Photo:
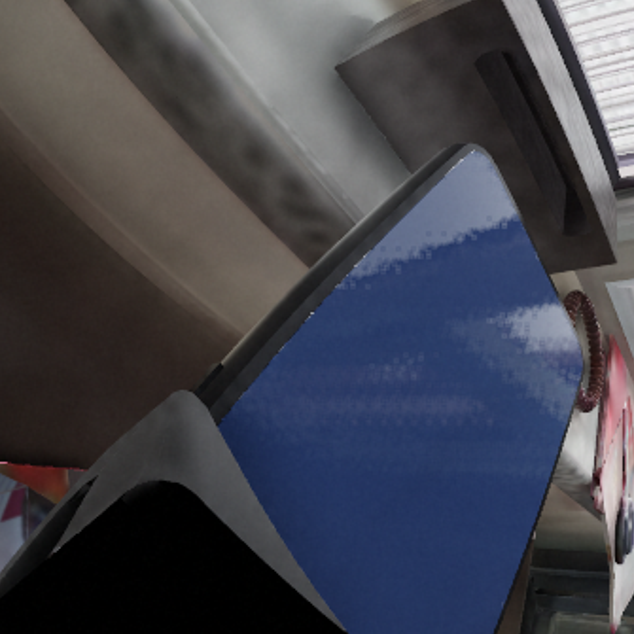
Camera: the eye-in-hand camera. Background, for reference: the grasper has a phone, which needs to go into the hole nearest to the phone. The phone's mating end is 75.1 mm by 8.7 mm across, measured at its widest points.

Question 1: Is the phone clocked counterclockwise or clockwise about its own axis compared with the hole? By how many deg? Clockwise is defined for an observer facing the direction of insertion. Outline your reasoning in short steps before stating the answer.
Across its leading end, its midline runs from (473, 149) to (573, 351)
Matched to the hole, that would run from (485, 145) to (563, 351)
So it's rolled about 6° counterclockwise
Answer: Counterclockwise, 6°
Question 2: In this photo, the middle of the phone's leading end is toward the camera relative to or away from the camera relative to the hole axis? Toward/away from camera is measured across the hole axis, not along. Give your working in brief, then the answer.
Leading end at (530, 260), hole at (541, 154)
Gap along the axis ≈ 42.5 mm
Pushed straight in, it lands at (543, 163)
Its miss has a component of 8.5 px away from the camera
Scale that way ≈ 2.42 px/mm
Offset = 8.5 / 2.42 = 3.5 mm
Answer: Away
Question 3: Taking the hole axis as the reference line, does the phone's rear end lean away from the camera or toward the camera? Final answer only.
Toward
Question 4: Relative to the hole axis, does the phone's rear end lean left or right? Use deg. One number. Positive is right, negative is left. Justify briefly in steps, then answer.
Leading end at (530, 260)
50 mm back along its center line: (455, 405)
If it were straight, that would be at (501, 442)
The difference has a component of 49.7 px left
At about 5.0 px/mm, that's 49.7 / 5.0 = 9.9 mm
Its rear end leans asin(9.9 / 50) = 11° that way, so its leading end points right
Answer: -11
